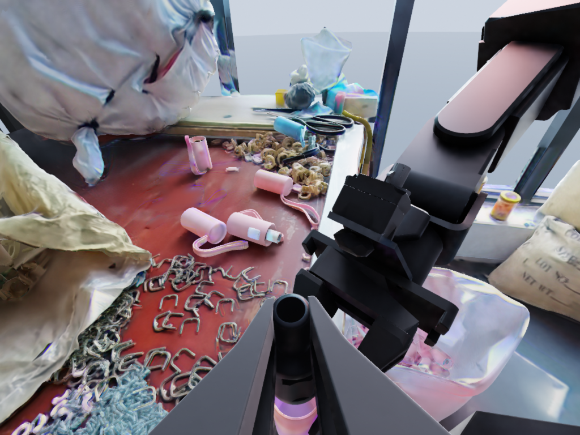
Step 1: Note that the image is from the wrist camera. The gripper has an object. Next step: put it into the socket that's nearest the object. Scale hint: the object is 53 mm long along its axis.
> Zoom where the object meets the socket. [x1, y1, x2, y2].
[150, 225, 360, 435]
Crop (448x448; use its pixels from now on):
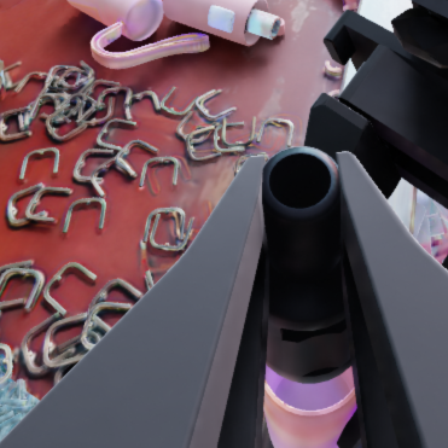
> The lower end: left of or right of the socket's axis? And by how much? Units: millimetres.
Left, 0.2 mm
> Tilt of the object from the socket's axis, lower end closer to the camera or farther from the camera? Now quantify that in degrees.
Closer, 1.0°
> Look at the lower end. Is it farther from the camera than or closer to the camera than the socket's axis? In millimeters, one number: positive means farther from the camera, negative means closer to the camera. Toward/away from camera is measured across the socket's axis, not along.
-3.9
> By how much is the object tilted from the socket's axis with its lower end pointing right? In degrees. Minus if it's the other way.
0.8
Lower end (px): (309, 314)
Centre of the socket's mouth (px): (310, 346)
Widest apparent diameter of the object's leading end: 131 px
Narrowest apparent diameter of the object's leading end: 121 px
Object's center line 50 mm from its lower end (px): (300, 188)
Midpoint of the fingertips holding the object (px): (301, 179)
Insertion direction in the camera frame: [0.03, 0.78, 0.63]
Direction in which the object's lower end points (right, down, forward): [0.04, 0.79, 0.62]
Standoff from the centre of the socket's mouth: 31.3 mm
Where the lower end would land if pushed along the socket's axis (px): (310, 363)
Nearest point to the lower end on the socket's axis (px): (309, 296)
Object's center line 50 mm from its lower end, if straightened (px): (304, 193)
